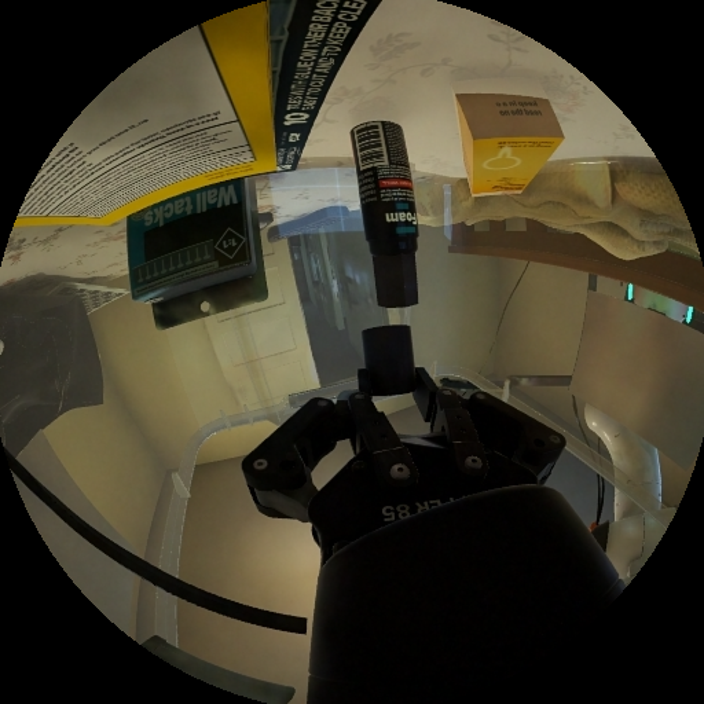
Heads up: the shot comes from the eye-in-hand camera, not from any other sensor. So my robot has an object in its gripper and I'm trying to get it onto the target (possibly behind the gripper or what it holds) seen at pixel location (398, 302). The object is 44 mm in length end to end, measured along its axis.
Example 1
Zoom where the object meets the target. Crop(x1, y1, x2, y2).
crop(310, 260, 470, 420)
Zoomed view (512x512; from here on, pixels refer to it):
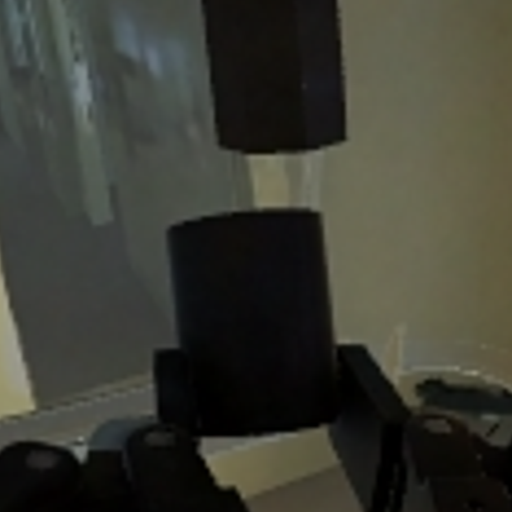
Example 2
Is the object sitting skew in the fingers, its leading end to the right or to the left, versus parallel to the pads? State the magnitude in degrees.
5° left
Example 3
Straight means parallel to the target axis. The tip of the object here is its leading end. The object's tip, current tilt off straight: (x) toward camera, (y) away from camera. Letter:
y
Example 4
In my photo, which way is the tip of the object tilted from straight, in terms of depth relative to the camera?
Away from the camera
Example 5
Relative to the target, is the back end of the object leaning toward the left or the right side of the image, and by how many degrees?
Toward the right side, 2 degrees
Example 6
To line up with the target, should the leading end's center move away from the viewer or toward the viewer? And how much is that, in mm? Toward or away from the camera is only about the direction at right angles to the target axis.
Unclear from this view: probably between 7 mm toward and 10 mm away. I'd look again from closer, or from another side.
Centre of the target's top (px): (284, 137)
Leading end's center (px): (243, 223)
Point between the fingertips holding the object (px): (256, 390)
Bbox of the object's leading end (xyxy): [164, 207, 322, 237]
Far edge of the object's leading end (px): (247, 233)
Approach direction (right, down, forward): [-0.13, -0.91, -0.40]
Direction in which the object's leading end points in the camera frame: [-0.10, -0.99, 0.07]
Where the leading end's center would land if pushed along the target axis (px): (235, 143)
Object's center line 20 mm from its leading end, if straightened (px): (250, 307)
